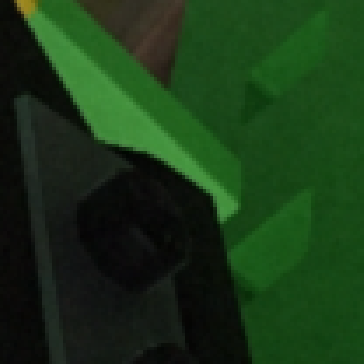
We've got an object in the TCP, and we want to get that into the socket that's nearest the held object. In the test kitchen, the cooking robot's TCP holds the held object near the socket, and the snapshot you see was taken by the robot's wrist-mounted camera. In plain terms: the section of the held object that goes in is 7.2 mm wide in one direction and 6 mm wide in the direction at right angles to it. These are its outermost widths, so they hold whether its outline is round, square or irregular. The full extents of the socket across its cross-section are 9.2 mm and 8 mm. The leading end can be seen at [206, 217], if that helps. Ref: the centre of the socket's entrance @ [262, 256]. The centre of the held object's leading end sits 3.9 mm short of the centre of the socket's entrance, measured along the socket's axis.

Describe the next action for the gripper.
Swing the object's rear end 3.2 degrees toward the bottom of the picture, pivoting on its leading end. Turn it 5.9 degrees clockwise, as seen from its rear end. Shift the object 2.1 mm nearer to the camera. Then push it straight in.

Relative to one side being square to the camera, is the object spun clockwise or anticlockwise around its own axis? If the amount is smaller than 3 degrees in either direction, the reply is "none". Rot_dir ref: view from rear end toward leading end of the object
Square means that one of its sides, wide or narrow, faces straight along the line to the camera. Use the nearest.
clockwise

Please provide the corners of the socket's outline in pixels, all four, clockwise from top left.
[220, 258], [314, 181], [307, 254], [209, 333]

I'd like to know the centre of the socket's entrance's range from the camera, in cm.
15.1 cm

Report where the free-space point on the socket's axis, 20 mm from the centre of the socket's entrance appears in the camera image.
[35, 61]

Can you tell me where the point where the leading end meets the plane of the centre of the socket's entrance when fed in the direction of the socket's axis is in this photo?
[249, 254]

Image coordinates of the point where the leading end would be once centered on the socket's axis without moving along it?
[219, 219]
